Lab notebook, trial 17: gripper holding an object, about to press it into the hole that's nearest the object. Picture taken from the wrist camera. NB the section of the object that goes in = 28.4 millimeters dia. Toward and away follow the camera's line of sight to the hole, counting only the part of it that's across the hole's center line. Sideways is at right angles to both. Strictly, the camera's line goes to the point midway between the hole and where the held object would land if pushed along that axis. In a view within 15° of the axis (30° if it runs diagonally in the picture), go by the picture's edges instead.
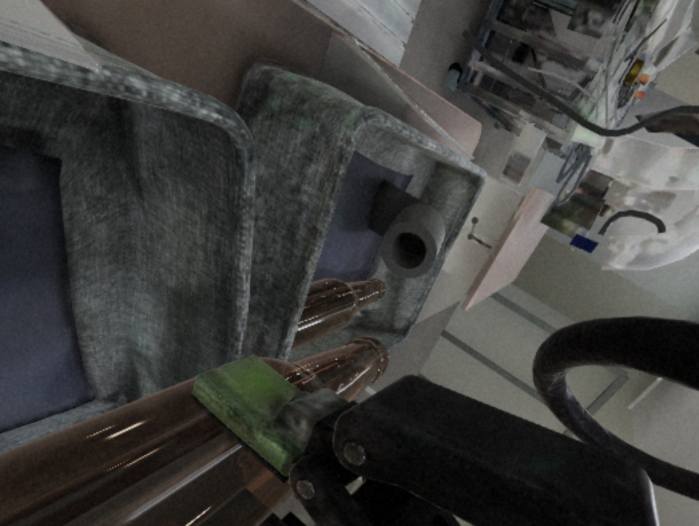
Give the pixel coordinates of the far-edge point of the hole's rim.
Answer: (400, 266)
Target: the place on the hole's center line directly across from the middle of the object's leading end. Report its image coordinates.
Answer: (354, 347)
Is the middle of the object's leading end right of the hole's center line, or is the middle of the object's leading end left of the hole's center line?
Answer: Right
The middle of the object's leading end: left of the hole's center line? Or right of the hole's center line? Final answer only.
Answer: Right
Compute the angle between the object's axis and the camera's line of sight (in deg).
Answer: 31 degrees
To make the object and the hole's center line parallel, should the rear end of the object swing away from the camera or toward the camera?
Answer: Away
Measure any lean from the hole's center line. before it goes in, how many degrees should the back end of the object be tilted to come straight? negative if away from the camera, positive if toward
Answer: -11°
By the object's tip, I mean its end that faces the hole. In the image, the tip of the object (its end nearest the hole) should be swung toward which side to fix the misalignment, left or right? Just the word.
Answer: left
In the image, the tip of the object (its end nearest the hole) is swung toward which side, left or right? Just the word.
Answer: right
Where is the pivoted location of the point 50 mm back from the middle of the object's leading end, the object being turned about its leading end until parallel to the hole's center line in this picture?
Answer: (342, 414)
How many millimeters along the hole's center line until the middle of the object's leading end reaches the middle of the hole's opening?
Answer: Unclear at this size: probably 137 to 174 mm. A closer look would settle it.
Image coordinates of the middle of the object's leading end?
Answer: (370, 356)
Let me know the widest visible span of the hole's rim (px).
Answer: 37 px
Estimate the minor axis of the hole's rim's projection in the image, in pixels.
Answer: 35 px
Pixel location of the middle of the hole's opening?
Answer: (408, 251)
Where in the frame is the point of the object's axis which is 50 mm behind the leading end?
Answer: (324, 386)
